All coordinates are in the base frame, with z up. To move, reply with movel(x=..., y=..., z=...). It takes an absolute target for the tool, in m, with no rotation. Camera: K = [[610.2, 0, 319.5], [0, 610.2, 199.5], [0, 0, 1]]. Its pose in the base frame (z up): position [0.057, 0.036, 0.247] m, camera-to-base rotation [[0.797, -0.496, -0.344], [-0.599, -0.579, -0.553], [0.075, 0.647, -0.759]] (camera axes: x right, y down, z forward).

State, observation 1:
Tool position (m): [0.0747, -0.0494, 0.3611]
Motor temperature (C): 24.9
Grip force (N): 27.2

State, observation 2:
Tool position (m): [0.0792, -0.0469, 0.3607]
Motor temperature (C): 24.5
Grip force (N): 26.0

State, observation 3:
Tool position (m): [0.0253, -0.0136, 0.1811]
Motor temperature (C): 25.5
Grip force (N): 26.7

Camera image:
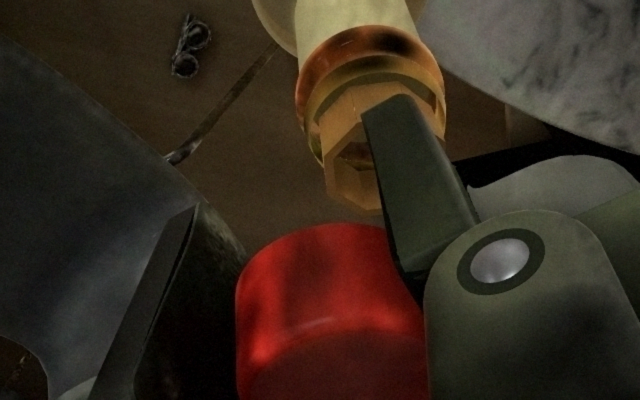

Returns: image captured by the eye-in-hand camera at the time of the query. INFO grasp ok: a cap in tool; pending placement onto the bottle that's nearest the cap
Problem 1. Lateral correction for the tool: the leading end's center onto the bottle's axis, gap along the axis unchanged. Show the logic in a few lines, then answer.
Now at [0.0253, -0.0136, 0.1811]
Move by [0.0085, -0.0051, 0.0000]
x: 0.0253 + 0.0085 = 0.0338
y: -0.0136 - 0.0051 = -0.0187
z: 0.1811 + 0.0000 = 0.1811
Answer: movel(x=0.0338, y=-0.0187, z=0.1811)

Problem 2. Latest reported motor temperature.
25.5 C

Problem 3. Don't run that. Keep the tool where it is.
movel(x=0.0253, y=-0.0136, z=0.1811)
